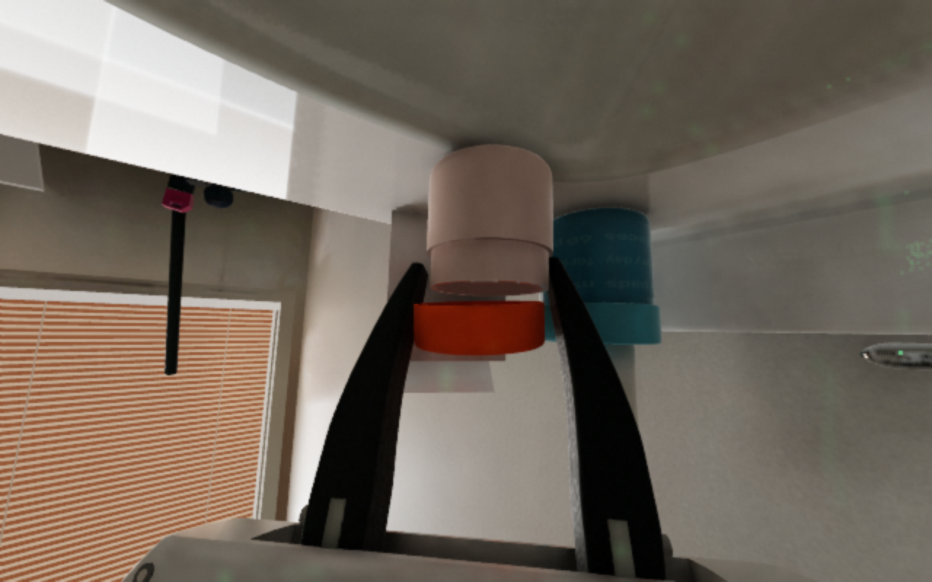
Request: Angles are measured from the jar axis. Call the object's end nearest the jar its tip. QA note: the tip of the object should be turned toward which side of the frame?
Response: Right

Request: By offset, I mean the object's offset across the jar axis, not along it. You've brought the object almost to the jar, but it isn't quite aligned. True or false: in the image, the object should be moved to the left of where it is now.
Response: False

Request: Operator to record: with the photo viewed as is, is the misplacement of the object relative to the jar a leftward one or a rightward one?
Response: Leftward

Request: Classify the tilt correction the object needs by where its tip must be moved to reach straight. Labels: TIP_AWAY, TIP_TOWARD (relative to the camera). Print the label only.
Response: TIP_AWAY
